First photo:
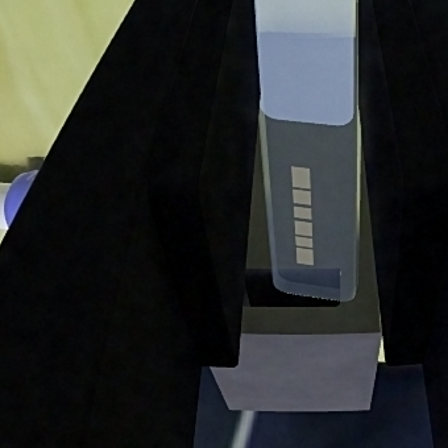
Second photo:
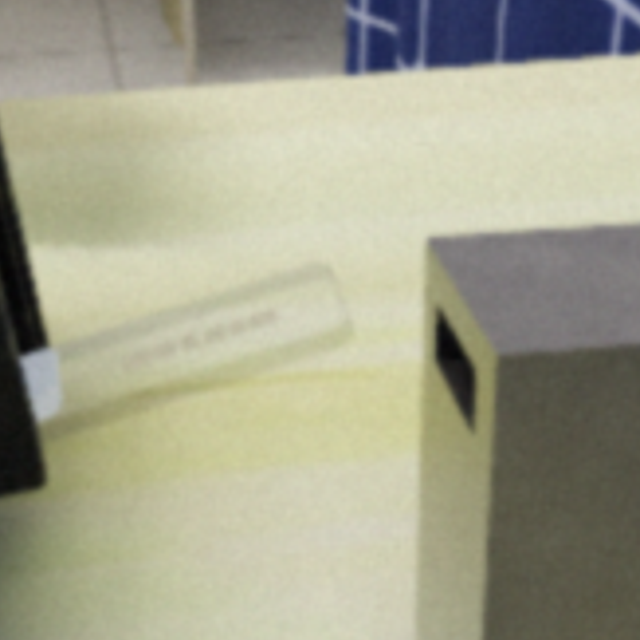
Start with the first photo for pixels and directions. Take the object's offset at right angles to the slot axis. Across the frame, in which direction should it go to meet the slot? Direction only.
left
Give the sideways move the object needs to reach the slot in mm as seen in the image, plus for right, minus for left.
-4.0 mm
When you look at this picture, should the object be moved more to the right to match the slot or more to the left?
left
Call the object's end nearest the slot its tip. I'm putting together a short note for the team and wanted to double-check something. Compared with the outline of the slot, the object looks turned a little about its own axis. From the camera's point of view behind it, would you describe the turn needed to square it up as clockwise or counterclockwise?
Counterclockwise
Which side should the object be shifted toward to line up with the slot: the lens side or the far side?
the far side
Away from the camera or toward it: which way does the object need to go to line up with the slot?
away
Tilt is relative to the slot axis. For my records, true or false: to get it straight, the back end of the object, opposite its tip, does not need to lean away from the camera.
True
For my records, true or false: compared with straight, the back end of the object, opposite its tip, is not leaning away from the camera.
False
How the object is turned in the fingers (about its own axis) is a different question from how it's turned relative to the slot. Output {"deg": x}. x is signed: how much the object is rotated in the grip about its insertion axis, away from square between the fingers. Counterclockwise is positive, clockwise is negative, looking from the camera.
{"deg": -14}
